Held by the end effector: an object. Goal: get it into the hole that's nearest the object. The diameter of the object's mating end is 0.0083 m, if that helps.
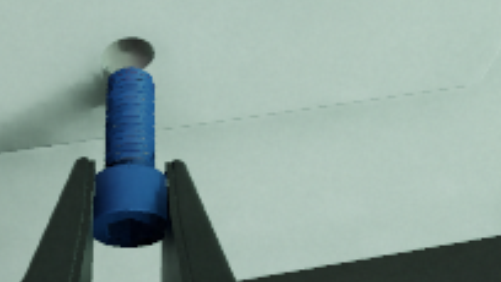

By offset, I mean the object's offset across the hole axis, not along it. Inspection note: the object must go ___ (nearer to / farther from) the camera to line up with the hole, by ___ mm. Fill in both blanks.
Nearer to, 3 mm

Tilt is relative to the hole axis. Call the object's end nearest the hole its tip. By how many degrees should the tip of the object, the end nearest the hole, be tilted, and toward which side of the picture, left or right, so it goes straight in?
9° to the left
